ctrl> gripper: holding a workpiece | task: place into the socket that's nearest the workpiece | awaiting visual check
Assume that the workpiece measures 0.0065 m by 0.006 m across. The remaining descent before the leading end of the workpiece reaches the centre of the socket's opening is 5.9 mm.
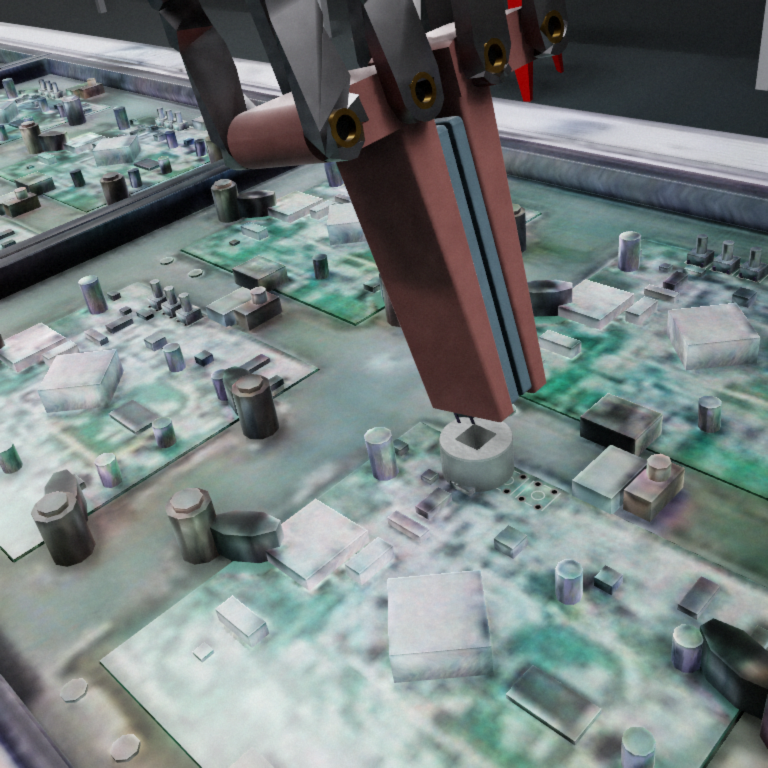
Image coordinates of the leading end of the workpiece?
[474, 416]

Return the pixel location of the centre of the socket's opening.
[475, 436]

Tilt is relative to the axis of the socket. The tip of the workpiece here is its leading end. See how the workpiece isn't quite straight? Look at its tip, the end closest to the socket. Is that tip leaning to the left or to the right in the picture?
Right

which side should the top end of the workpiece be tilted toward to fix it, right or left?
right

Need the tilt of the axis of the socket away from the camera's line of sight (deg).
52

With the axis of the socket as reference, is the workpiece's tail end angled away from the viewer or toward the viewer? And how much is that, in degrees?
12 degrees away

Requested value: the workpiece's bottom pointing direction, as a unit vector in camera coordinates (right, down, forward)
[0.38, 0.87, 0.33]

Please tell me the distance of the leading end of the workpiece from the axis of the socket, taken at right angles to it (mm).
0
